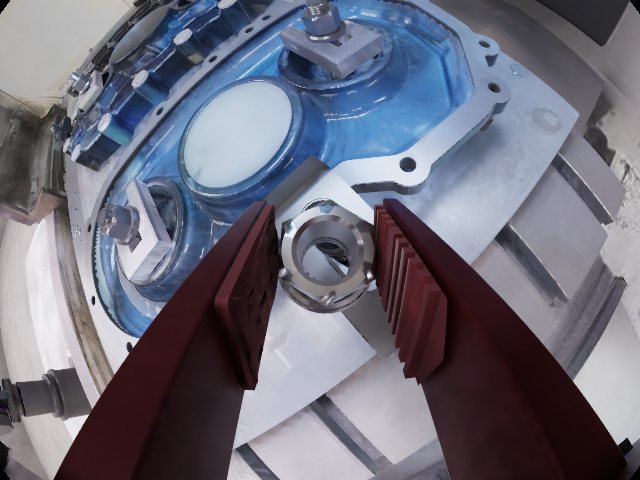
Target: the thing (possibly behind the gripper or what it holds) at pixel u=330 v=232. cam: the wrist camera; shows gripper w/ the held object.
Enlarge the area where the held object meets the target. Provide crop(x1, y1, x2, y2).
crop(250, 190, 400, 340)
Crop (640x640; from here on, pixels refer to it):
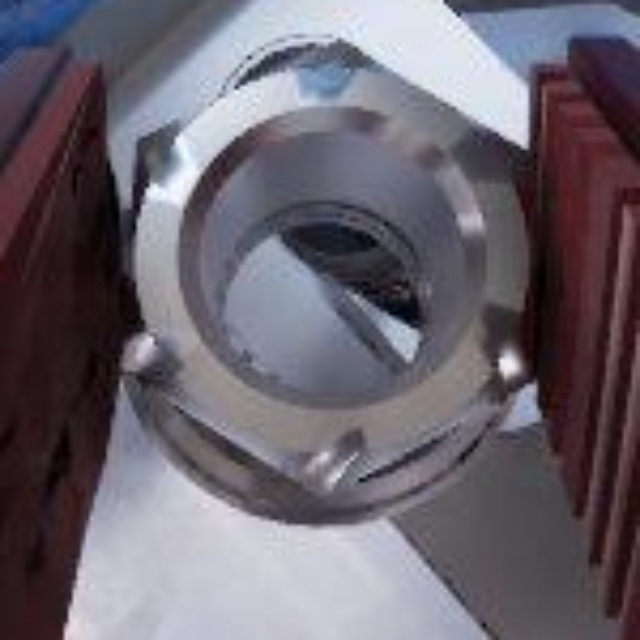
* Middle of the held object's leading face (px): (322, 318)
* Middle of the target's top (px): (342, 182)
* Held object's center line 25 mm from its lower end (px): (332, 253)
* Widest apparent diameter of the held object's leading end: 411 px
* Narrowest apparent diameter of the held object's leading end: 404 px
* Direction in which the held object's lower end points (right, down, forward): [0.00, 0.23, 0.97]
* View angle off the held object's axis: 8 degrees
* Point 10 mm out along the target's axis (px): (314, 153)
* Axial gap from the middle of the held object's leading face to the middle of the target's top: 6 mm
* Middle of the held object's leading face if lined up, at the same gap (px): (327, 166)
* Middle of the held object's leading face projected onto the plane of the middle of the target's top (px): (339, 325)
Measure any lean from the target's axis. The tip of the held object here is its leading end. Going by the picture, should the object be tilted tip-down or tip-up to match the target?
tip-up
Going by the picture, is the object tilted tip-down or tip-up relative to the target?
tip-down
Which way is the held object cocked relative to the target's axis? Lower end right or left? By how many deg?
Left, 15 degrees
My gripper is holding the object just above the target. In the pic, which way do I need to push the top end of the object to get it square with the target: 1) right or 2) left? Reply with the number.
2
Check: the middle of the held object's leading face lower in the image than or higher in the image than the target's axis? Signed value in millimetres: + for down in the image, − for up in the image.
12
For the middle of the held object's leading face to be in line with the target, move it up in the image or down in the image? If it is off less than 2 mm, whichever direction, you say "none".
Up
